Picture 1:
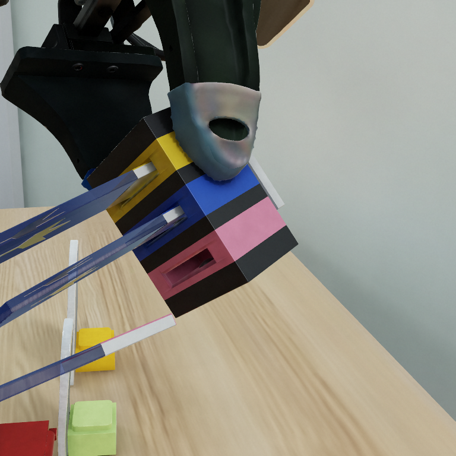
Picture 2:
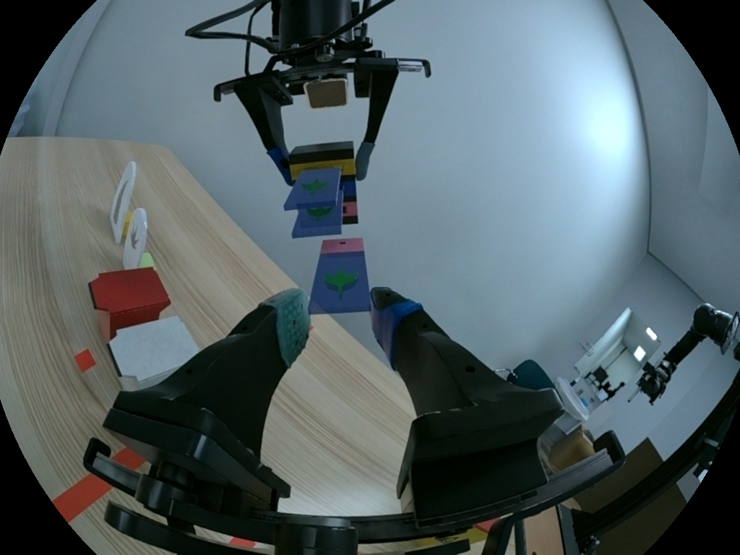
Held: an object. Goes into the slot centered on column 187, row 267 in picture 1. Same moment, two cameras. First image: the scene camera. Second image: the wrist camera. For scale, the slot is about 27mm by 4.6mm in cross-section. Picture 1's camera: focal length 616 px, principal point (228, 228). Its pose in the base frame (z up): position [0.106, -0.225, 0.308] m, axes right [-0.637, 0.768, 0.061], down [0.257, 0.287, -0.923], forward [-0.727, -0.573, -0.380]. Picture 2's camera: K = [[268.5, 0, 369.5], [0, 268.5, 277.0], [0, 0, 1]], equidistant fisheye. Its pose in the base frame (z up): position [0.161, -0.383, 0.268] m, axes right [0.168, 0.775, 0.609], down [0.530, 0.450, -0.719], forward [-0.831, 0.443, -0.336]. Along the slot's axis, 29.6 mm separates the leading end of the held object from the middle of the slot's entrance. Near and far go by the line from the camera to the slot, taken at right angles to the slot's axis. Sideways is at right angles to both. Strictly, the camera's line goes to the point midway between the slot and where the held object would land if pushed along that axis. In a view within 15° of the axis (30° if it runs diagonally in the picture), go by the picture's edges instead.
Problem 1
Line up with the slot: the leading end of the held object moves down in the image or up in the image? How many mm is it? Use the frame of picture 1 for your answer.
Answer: Up, 8.9 mm
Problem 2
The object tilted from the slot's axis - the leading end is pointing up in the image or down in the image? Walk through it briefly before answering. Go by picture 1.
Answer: Leading end at (151, 329)
30 mm back along its center line: (53, 371)
If it were straight, that would be at (63, 392)
The difference has a component of 23.4 px up in the image
At about 4.07 px/mm, that's 23.4 / 4.07 = 5.7 mm
Its back end leans asin(5.7 / 30) = 11° that way, so its leading end points down in the image
Answer: Down
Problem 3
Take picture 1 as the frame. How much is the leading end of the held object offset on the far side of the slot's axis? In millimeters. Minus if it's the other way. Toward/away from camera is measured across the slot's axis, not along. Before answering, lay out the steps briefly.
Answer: Picture 1: leading end at (151, 329), slot at (187, 267)
Picture 2: leading end at (342, 240), slot at (327, 210)
Let g be the gap along the axis, d the offset away from picture 1's camera, and s the offset downward in picture 1
s ≈ 8.9 mm
In picture 1 it looks 17.8 mm out along the axis: 0.82 g + 0.58 d - 0.02 s = 17.8
In picture 2 it looks 13.0 mm across the axis (right is positive): -0.95 d + 0.31 s = 13.0
Solving: g = 29.5 mm, d = -10.8 mm
Answer: -10.8
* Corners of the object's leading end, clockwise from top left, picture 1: (128, 333), (172, 312), (177, 324), (132, 344)
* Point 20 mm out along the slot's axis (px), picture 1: (142, 297)
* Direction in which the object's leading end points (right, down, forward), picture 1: [0.72, -0.24, 0.65]
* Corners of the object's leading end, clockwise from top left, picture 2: (322, 239), (362, 237), (363, 242), (323, 244)
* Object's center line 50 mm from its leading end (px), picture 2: (340, 278)
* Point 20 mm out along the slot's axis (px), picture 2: (325, 223)
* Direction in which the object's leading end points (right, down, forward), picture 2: [-0.07, -0.49, 0.87]
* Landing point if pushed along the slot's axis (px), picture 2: (343, 219)
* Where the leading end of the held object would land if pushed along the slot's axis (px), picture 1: (220, 279)
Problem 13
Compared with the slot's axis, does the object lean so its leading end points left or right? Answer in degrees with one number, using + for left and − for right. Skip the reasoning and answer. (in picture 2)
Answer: -1
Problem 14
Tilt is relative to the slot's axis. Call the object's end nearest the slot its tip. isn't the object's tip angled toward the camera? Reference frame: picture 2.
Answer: no
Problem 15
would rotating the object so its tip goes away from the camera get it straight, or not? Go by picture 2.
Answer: no
